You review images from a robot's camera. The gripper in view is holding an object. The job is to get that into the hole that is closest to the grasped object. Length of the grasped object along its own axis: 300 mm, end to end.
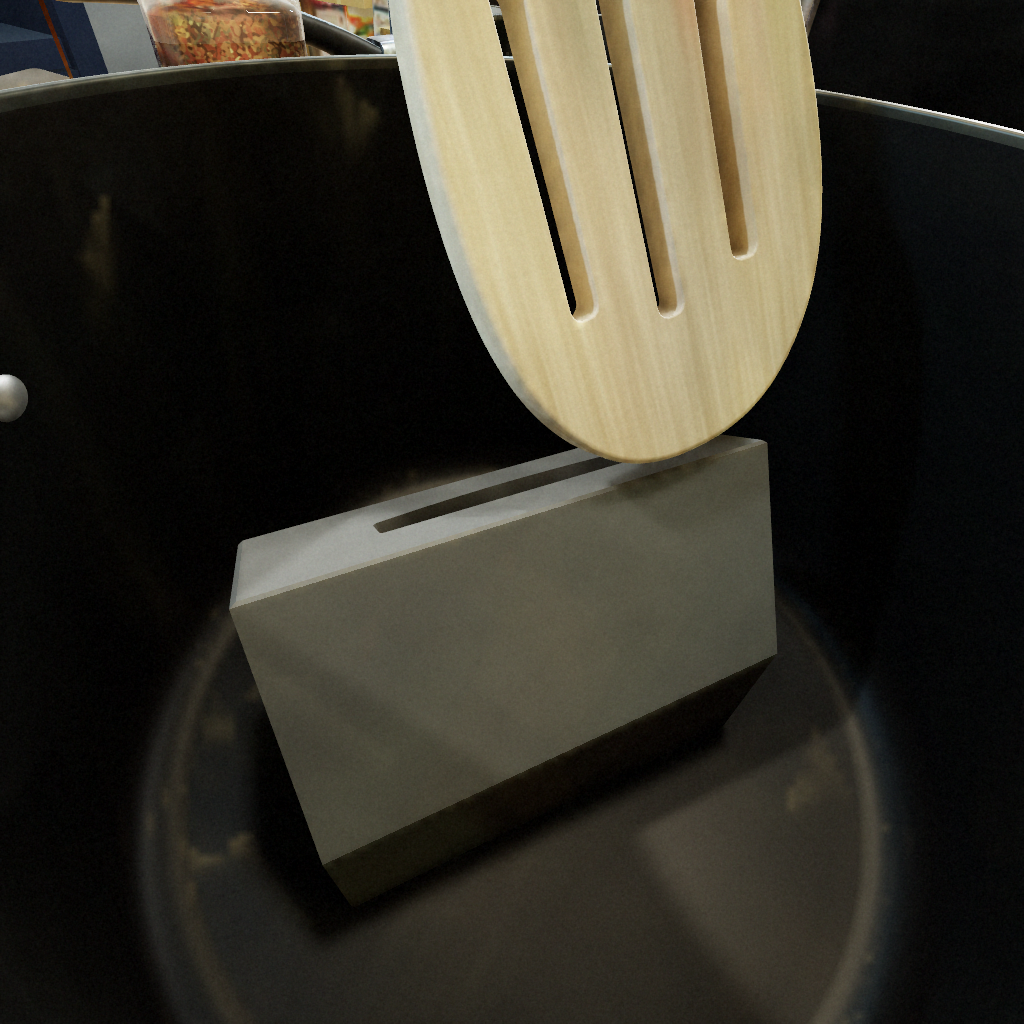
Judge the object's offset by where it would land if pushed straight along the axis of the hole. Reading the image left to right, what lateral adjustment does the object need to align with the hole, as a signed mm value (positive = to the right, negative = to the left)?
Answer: -27 mm

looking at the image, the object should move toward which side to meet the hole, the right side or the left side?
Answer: the left side

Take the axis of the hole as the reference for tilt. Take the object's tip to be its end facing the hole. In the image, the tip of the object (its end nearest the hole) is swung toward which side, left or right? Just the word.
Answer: right

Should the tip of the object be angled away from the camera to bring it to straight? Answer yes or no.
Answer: no

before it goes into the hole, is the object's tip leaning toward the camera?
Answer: no

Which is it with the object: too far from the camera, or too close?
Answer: Too close to the camera, 3 mm.
